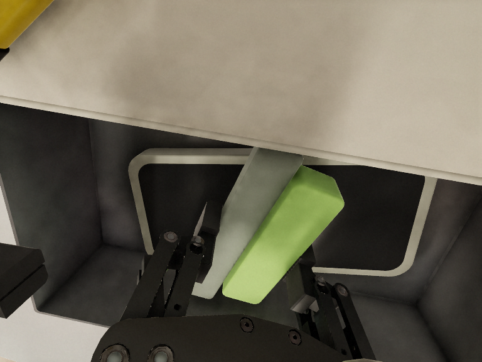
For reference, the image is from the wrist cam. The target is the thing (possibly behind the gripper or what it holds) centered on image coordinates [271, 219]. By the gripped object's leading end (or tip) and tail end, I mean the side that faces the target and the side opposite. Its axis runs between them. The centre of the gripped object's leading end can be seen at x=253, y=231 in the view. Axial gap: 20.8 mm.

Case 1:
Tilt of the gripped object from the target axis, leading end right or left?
left
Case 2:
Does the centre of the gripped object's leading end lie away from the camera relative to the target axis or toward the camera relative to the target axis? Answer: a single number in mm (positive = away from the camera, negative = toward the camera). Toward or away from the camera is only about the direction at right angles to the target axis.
-5.2
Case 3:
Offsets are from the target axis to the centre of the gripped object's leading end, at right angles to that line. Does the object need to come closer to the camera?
No.
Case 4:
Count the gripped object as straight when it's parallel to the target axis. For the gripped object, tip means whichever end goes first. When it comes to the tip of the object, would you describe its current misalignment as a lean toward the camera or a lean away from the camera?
Toward
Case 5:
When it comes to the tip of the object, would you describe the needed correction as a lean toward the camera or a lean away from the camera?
Away
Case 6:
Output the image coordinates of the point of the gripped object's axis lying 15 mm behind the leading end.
x=253, y=255
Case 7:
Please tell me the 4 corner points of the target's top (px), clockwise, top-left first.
x=122, y=154, x=446, y=155, x=410, y=279, x=147, y=264
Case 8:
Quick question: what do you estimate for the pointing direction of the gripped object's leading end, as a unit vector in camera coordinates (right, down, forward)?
[0.04, -0.58, 0.81]
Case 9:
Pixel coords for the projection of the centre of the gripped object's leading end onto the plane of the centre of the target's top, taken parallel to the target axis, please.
x=256, y=209
